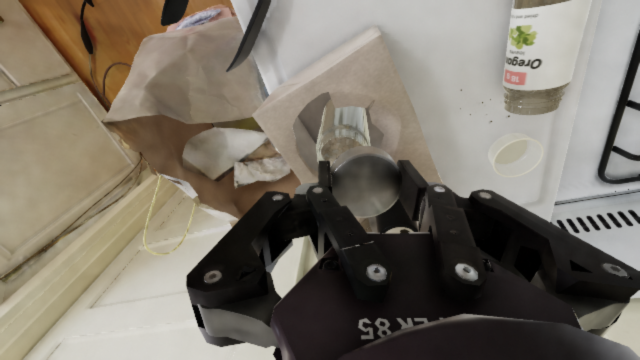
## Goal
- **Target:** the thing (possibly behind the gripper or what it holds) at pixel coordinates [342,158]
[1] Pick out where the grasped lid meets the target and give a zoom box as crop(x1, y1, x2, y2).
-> crop(280, 90, 450, 260)
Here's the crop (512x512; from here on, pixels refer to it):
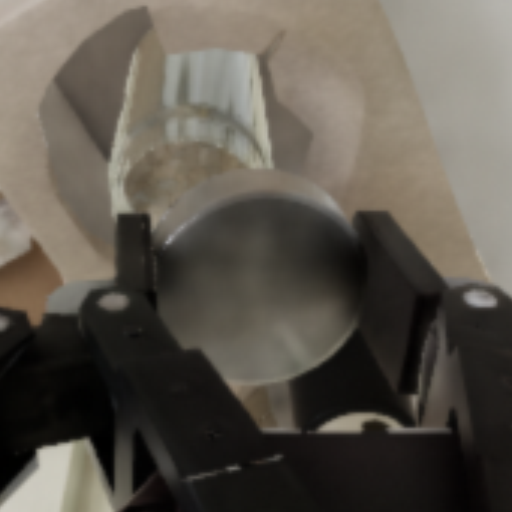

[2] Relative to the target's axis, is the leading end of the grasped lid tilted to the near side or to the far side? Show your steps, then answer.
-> Leading end at (248, 266)
10 mm back along its center line: (256, 288)
If it were straight, that would be at (251, 294)
The difference has a component of 5.6 px to the near side
At about 3.97 px/mm, that's 5.6 / 3.97 = 1.4 mm
Its rear end leans asin(1.4 / 10) = 8° that way, so its leading end points to the far side
So: Far side

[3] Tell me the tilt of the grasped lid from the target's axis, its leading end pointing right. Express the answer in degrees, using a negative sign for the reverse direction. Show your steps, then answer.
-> Leading end at (248, 266)
10 mm back along its center line: (256, 288)
If it were straight, that would be at (251, 294)
The difference has a component of 5.8 px right
At about 4.98 px/mm, that's 5.8 / 4.98 = 1.2 mm
Its rear end leans asin(1.2 / 10) = 7° that way, so its leading end points left
So: -7

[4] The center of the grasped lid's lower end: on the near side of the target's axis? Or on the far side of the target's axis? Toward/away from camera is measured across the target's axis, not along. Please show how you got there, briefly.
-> Leading end at (248, 266), target at (188, 206)
Gap along the axis ≈ 30.5 mm
Pushed straight on, it lands at (243, 196)
Its miss has a component of 8.0 px to the near side
Scale that way ≈ 3.52 px/mm
Offset = 8.0 / 3.52 = 2.3 mm
So: Near side

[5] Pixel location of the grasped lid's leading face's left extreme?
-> (144, 274)

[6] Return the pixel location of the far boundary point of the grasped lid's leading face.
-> (250, 355)

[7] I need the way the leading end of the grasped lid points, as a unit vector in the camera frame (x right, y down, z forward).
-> [-0.02, -0.44, 0.90]
